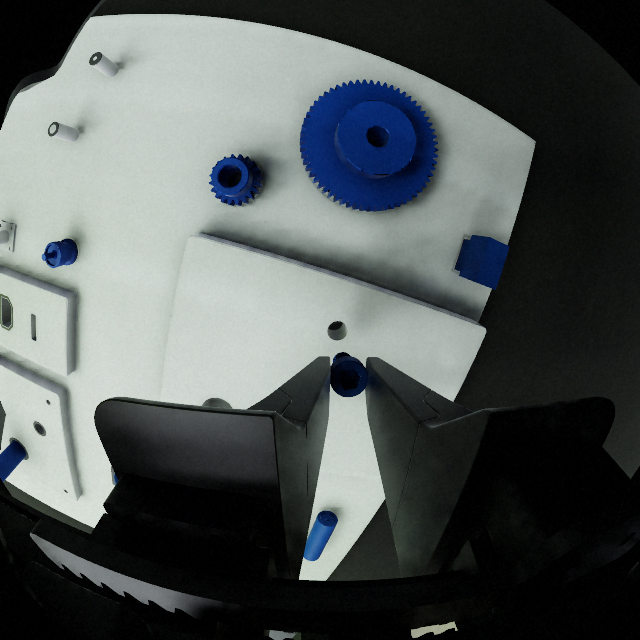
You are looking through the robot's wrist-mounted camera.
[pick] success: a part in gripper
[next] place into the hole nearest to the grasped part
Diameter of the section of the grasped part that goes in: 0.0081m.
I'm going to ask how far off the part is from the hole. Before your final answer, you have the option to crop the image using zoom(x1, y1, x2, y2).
zoom(300, 300, 430, 430)
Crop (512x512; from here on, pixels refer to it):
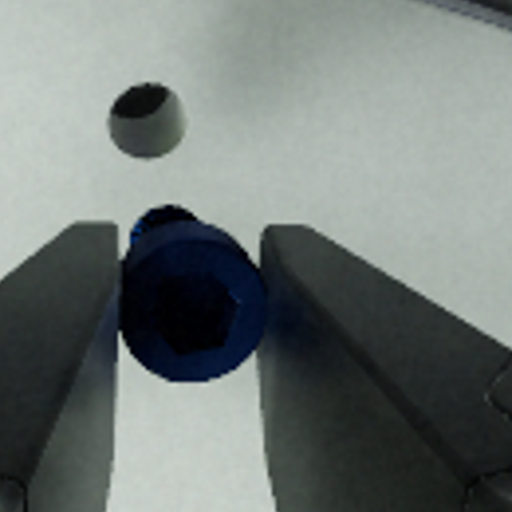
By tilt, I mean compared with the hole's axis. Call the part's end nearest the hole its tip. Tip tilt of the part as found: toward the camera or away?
As found, the tip is tilted 13.3° away from the camera.
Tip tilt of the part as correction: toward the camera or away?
As correction, the tip should be tilted 13.3° toward the camera.
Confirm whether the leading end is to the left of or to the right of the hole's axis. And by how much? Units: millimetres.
2.5 mm left
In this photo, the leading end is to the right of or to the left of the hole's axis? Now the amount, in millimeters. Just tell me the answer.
2.5 mm left
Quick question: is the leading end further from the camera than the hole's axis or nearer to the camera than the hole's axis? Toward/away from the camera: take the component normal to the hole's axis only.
Further
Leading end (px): (167, 241)
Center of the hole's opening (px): (148, 121)
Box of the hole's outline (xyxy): [109, 84, 187, 158]
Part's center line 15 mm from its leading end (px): (179, 275)
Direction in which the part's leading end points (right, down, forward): [-0.01, -0.08, 1.00]
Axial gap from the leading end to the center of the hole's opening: 15.8 mm
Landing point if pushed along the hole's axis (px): (148, 185)
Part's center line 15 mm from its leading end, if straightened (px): (189, 308)
